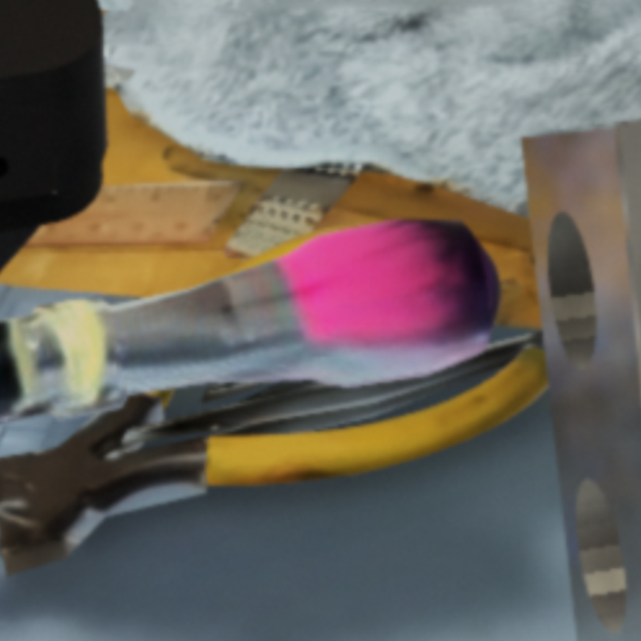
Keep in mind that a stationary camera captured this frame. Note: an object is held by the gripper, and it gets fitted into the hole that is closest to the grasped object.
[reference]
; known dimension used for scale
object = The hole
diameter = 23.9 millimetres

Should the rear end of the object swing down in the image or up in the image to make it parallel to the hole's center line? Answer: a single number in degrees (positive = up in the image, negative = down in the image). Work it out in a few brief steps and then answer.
Leading end at (492, 282)
50 mm back along its center line: (153, 344)
If it were straight, that would be at (150, 329)
The difference has a component of 14.8 px down in the image
At about 7.14 px/mm, that's 14.8 / 7.14 = 2.1 mm
Its rear end leans asin(2.1 / 50) = 2° that way, so its leading end points up in the image
Final answer: 2

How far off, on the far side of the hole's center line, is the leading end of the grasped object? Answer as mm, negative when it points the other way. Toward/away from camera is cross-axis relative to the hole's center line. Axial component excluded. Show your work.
Leading end at (492, 282), hole at (571, 291)
Gap along the axis ≈ 12.7 mm
Pushed straight in, it lands at (574, 270)
Its miss has a component of 6.6 px closer to the camera
Scale that way ≈ 1.85 px/mm
Offset = 6.6 / 1.85 = 3.6 mm
Final answer: -3.6

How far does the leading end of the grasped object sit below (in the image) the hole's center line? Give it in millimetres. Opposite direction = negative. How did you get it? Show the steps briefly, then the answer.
Leading end at (492, 282), hole at (571, 291)
Gap along the axis ≈ 12.7 mm
Pushed straight in, it lands at (574, 270)
Its miss has a component of 19.7 px up in the image
Scale that way ≈ 6.69 px/mm
Offset = 19.7 / 6.69 = 2.9 mm
Final answer: -2.9

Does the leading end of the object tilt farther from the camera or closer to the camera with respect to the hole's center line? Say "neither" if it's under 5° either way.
neither

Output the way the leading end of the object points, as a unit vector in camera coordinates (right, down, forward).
[0.95, -0.18, 0.25]

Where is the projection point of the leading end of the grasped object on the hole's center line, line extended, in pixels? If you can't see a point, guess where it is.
(489, 302)

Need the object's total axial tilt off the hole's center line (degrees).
4
